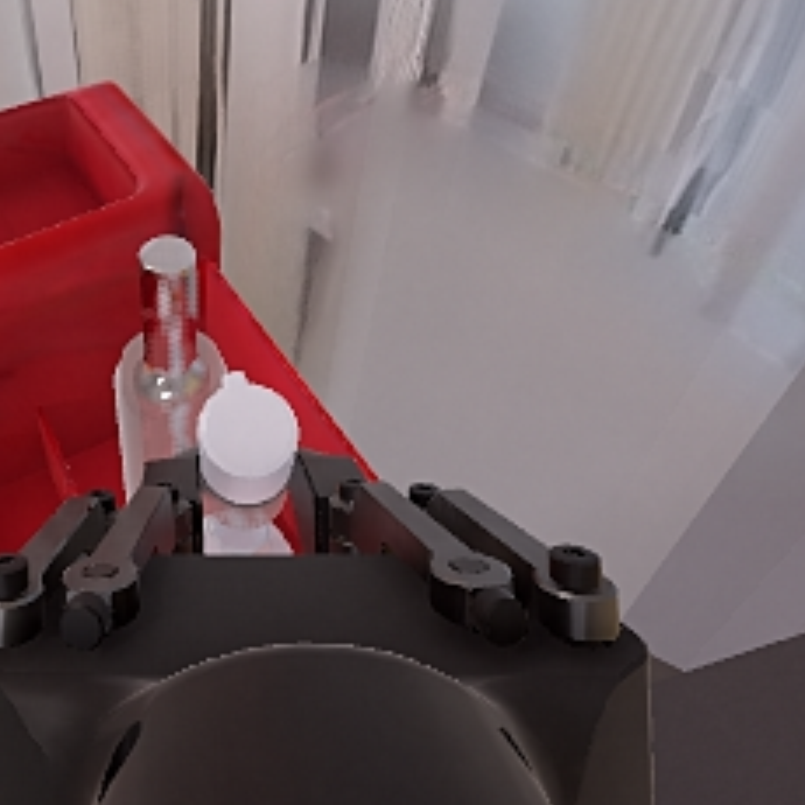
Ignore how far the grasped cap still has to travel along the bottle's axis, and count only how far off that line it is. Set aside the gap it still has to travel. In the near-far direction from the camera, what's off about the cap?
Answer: It's too near the camera.
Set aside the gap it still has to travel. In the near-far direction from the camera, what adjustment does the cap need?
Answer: Move it farther from the camera.
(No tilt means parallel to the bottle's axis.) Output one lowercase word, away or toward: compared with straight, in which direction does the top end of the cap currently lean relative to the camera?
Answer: toward
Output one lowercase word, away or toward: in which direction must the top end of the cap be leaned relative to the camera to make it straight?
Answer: away
